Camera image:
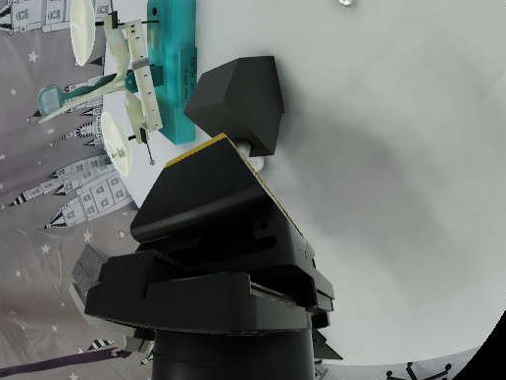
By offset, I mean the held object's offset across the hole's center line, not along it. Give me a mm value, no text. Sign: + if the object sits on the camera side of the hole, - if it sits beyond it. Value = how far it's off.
2.2
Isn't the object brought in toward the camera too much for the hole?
Yes
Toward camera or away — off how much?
2.2 mm toward the camera.
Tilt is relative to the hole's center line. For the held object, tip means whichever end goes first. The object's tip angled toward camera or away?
away
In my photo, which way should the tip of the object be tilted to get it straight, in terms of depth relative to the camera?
Toward the camera
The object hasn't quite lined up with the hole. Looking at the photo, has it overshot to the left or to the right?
It has overshot to the left.
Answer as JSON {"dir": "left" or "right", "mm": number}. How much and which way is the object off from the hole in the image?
{"dir": "left", "mm": 1.8}
